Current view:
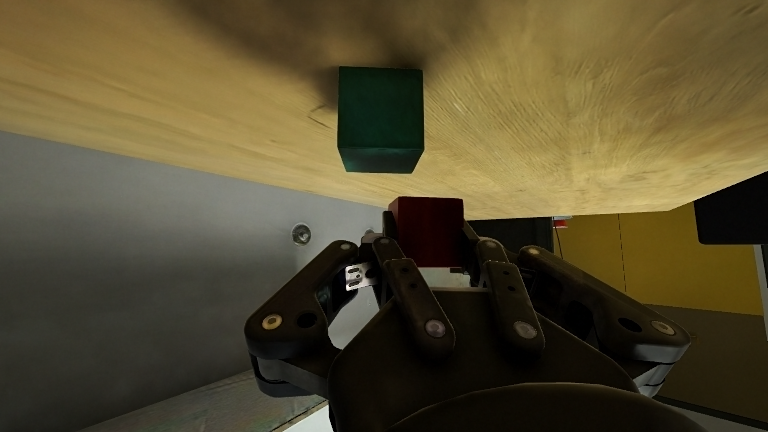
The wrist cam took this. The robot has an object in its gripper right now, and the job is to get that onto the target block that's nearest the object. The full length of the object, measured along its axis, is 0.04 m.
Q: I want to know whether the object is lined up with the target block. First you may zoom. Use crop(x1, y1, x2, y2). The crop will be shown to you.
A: crop(180, 0, 540, 360)
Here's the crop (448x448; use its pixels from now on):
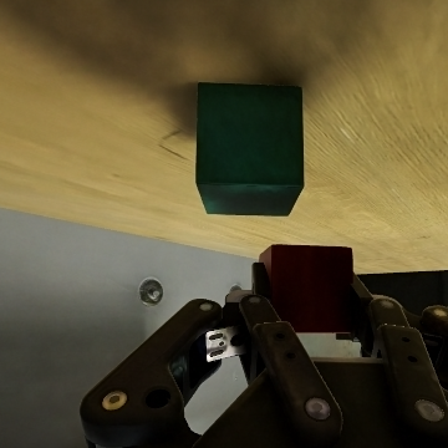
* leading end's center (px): (301, 251)
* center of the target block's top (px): (249, 203)
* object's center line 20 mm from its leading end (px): (301, 290)
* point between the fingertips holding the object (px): (300, 280)
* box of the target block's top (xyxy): [194, 184, 305, 216]
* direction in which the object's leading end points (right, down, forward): [0.01, -0.99, 0.10]
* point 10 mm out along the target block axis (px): (248, 221)

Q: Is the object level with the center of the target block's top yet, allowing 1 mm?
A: no
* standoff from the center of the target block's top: 0.0260 m
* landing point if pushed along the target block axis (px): (300, 201)
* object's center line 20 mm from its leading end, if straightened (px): (301, 290)

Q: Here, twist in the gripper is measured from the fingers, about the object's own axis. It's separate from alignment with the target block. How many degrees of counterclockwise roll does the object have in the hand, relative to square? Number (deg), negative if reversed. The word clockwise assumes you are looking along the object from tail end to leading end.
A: -6

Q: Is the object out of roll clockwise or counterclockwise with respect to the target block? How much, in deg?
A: 5 degrees clockwise

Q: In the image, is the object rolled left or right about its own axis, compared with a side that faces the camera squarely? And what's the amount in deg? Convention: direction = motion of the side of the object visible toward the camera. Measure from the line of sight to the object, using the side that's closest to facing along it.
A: 16 degrees right

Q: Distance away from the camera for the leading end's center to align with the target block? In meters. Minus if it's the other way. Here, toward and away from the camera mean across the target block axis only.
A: 0.0016

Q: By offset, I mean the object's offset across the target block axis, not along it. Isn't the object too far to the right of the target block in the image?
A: Yes
